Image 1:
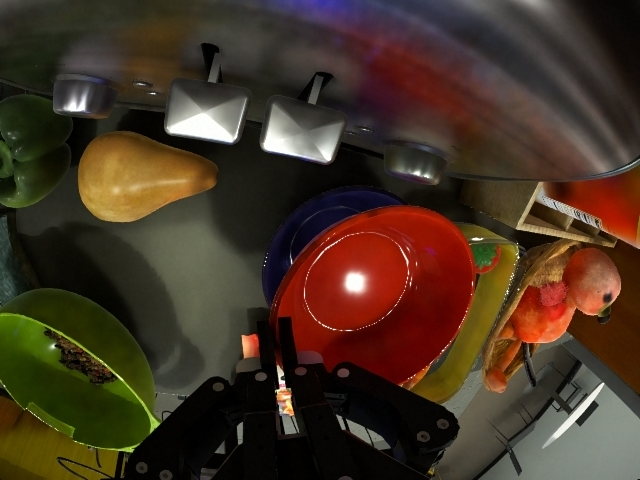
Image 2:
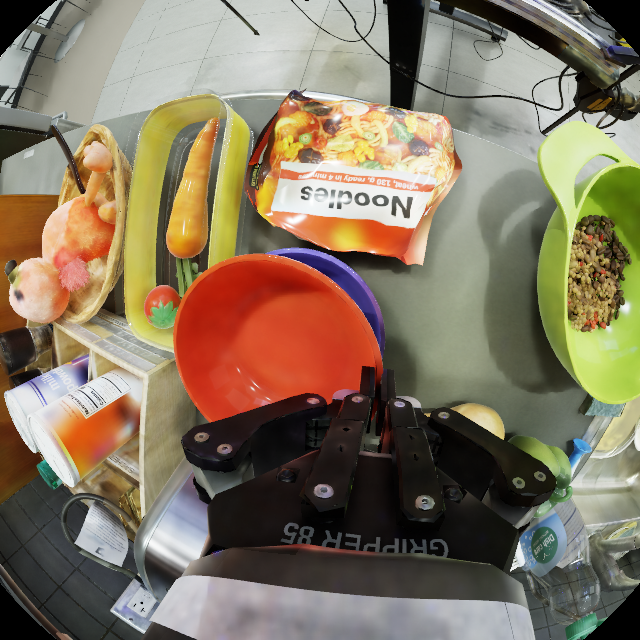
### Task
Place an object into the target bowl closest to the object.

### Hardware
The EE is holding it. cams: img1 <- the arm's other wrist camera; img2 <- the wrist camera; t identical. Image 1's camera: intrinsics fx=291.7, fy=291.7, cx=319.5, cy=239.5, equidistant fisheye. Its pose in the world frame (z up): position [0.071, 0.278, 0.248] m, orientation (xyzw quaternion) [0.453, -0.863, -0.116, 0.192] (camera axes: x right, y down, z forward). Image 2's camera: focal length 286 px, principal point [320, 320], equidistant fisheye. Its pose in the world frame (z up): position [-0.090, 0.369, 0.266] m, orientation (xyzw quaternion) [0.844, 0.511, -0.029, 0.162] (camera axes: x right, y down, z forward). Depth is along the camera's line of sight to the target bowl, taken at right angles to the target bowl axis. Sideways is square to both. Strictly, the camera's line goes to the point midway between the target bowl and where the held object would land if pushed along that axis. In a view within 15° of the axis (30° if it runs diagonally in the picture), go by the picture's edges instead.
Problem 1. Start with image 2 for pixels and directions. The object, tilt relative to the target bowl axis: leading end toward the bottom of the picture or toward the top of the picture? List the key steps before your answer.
Leading end at [289, 345]
30 mm back along its center line: [273, 361]
If it were straight, that would be at [274, 360]
The difference has a component of 1.9 px toward the bottom of the picture
At about 1.42 px/mm, that's 1.9 / 1.42 = 1.3 mm
Its tail end leans asin(1.3 / 30) = 2° that way, so its leading end points toward the top of the picture
=> up
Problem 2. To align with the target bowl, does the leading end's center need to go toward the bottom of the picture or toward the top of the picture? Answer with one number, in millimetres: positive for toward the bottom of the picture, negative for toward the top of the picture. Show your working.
Leading end at [289, 345], target bowl at [294, 338]
Gap along the axis ≈ 15.5 mm
Pushed straight in, it lands at [295, 338]
Its miss has a component of 0.5 px toward the bottom of the picture
Scale that way ≈ 1.2 px/mm
Offset = 0.5 / 1.2 = 0.4 mm
=> -0.4
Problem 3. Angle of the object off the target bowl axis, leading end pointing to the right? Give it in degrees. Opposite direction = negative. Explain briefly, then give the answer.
Leading end at [289, 345]
30 mm back along its center line: [273, 361]
If it were straight, that would be at [274, 360]
The difference has a component of 0.9 px to the left
At about 1.44 px/mm, that's 0.9 / 1.44 = 0.6 mm
Its tail end leans asin(0.6 / 30) = 1° that way, so its leading end points to the right
=> 1
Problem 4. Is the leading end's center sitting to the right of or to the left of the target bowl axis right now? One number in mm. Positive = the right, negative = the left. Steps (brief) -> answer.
Leading end at [289, 345], target bowl at [294, 338]
Gap along the axis ≈ 15.5 mm
Pushed straight in, it lands at [295, 338]
Its miss has a component of 0.4 px to the right
Scale that way ≈ 1.21 px/mm
Offset = 0.4 / 1.21 = 0.3 mm
=> 0.3
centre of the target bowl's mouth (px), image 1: [352, 275]
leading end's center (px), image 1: [359, 284]
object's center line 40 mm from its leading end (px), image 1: [381, 313]
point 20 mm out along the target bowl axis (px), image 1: [361, 288]
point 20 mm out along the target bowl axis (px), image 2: [286, 346]
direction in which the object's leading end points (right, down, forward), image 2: [0.24, -0.29, 0.93]
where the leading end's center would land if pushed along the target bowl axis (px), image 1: [352, 274]
